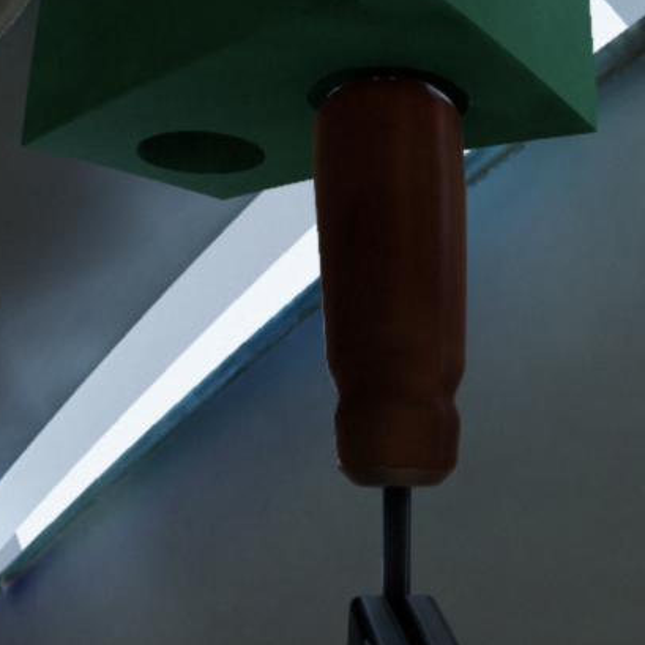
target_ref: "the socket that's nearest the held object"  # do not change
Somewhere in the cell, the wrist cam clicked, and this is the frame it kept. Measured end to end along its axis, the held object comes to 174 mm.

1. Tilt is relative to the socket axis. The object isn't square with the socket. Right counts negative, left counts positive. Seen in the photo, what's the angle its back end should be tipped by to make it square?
4.0°
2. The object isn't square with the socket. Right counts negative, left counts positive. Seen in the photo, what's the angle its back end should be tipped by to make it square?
4.0°
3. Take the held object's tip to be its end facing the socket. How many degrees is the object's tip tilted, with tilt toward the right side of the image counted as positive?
-4.0°
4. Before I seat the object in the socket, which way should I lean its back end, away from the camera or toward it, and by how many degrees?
Away from the camera, by 5.5 degrees.
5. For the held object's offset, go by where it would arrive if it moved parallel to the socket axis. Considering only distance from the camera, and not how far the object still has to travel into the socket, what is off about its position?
It is too close to the camera
